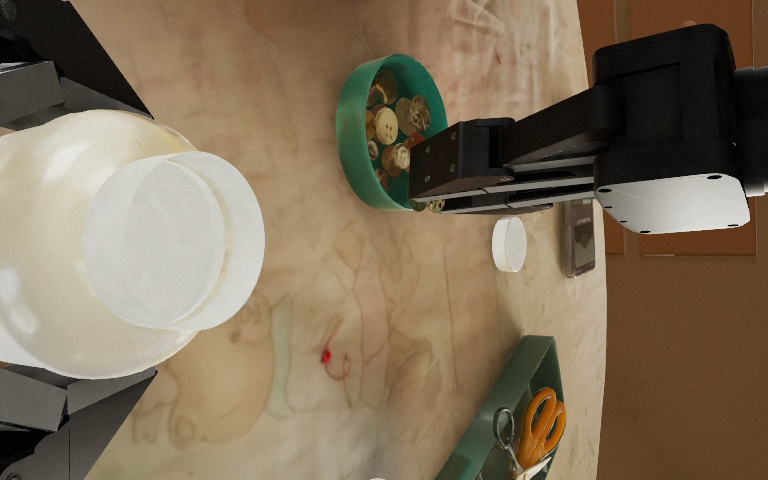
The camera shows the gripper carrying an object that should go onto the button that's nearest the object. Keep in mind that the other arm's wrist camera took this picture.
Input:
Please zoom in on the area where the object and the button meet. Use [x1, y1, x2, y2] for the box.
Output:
[340, 140, 480, 280]
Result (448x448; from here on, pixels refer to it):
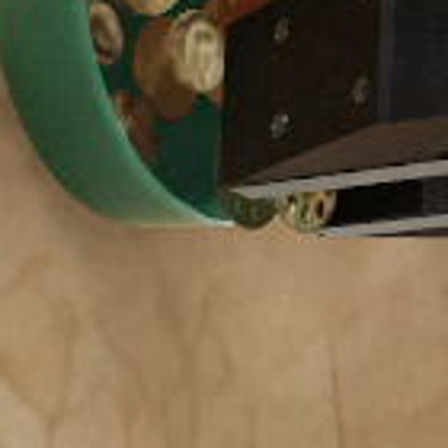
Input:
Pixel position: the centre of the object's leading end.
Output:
[250, 166]
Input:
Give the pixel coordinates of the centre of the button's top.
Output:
[129, 142]
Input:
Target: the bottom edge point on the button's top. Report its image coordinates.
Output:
[132, 194]
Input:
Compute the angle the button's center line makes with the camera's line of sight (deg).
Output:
54 deg
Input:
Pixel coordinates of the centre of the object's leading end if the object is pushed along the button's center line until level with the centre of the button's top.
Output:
[99, 175]
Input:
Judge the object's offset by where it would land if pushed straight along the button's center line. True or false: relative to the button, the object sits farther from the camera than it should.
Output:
False
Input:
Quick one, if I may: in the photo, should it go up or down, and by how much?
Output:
Up, 5.2 mm
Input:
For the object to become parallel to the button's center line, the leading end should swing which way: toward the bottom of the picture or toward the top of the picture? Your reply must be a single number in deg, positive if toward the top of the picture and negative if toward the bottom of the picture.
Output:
-4
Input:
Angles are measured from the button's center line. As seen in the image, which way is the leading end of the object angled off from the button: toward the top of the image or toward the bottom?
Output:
top
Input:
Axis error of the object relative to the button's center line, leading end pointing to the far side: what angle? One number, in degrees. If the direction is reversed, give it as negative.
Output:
1
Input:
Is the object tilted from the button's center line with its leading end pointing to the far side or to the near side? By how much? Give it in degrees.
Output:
far side, 1 deg
